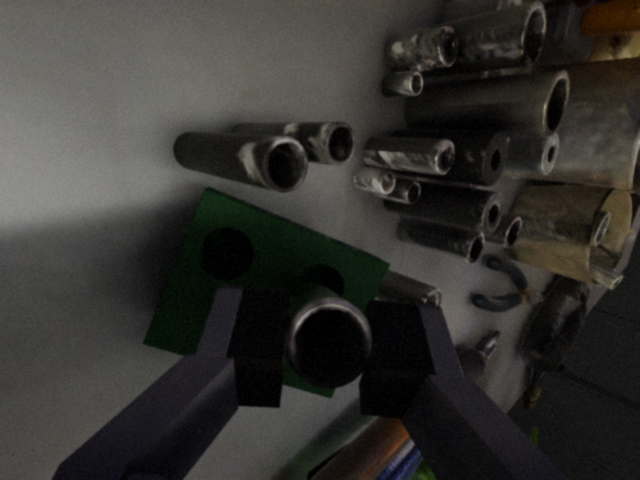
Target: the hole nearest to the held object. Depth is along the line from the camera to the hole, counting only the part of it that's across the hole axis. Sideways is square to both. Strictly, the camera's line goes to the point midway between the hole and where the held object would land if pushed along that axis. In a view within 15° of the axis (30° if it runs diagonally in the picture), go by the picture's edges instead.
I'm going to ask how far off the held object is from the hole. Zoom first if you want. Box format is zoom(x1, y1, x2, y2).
zoom(170, 170, 450, 450)
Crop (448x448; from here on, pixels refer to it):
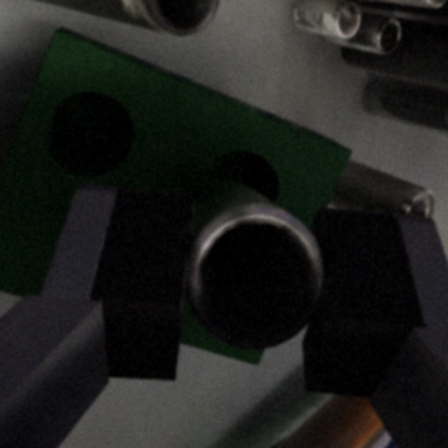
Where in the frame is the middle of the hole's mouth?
[240, 190]
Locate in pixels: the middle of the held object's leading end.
[228, 217]
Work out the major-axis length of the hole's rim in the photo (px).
81
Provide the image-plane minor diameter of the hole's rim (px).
76
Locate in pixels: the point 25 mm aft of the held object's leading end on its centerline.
[235, 233]
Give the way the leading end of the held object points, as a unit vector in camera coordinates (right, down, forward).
[-0.07, 0.08, 0.99]
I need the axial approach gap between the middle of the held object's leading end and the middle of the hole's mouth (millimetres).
3
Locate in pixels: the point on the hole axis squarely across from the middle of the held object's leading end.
[242, 193]
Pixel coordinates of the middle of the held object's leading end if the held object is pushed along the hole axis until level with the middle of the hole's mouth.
[226, 214]
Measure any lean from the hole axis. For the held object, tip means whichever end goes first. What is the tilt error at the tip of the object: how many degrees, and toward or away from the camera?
14.6° away from the camera
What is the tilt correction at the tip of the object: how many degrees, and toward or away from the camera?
14.6° toward the camera
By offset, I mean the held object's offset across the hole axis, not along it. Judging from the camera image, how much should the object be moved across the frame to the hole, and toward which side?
5 mm toward the right
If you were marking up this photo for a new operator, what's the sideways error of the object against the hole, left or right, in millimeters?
Left, 5 mm
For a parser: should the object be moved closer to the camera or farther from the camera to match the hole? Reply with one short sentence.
It should be moved closer to the camera.
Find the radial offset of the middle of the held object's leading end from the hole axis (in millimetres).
6
